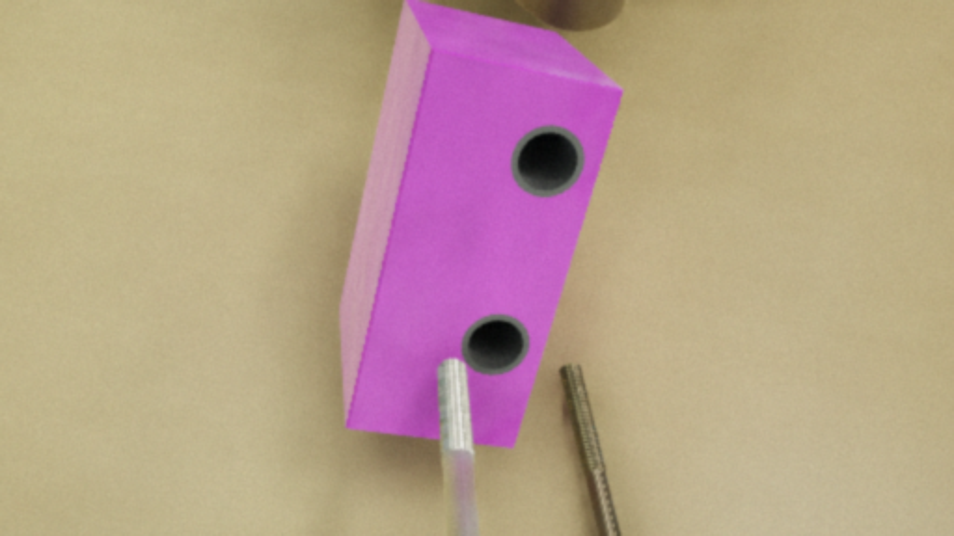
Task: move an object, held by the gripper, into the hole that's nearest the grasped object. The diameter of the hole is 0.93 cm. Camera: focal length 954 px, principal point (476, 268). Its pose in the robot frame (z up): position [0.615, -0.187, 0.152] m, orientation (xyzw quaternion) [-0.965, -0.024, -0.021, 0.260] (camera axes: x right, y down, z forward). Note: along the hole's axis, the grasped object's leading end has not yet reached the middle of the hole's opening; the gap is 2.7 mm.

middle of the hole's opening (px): (495, 345)
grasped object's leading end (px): (451, 368)
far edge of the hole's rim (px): (502, 368)
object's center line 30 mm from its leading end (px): (459, 487)
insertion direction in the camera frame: [-0.15, -0.42, 0.90]
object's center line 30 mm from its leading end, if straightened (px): (480, 482)
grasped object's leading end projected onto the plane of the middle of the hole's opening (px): (449, 360)
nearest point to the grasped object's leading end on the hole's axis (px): (498, 353)

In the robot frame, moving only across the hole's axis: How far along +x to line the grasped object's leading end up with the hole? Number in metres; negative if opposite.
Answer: 0.0075

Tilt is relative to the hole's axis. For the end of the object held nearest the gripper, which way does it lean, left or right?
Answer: left

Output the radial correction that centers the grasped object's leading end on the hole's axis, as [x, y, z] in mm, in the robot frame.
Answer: [7.5, 2.5, 1.6]

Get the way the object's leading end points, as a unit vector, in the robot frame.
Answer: [-0.06, 0.83, -0.56]
